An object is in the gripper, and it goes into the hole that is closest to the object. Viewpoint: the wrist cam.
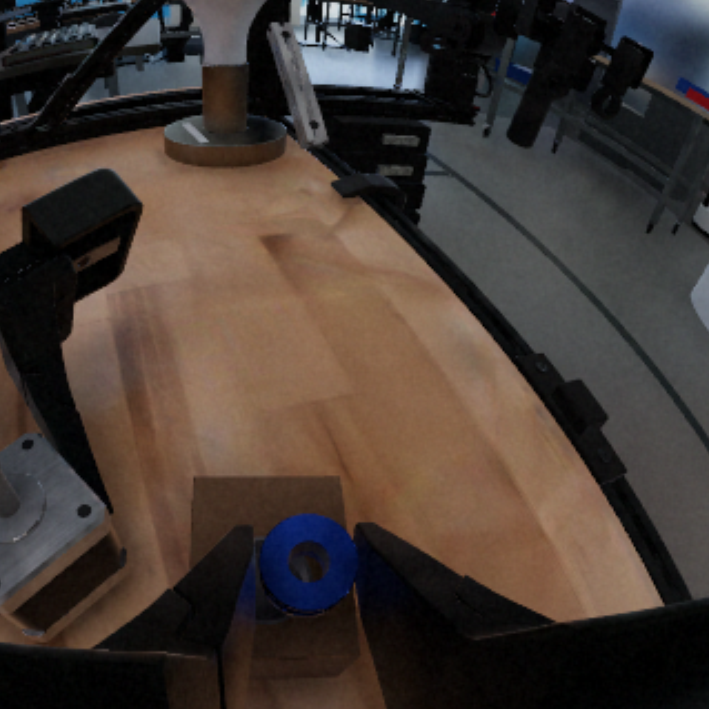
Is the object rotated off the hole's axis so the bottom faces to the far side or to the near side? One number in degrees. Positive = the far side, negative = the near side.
+11

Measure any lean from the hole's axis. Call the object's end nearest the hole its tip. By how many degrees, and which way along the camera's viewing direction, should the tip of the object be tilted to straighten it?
11° toward the camera

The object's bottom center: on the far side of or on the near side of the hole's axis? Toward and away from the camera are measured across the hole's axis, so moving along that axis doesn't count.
near side

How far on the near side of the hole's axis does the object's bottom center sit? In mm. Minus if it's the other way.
+2.8

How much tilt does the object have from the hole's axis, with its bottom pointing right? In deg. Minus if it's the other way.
+1
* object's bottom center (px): (304, 574)
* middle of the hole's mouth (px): (265, 579)
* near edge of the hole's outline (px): (254, 619)
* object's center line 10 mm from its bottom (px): (307, 565)
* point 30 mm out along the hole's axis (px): (273, 527)
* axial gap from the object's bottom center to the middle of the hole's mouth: 16.2 mm
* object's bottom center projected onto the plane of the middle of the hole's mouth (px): (296, 597)
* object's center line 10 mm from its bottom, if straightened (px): (310, 556)
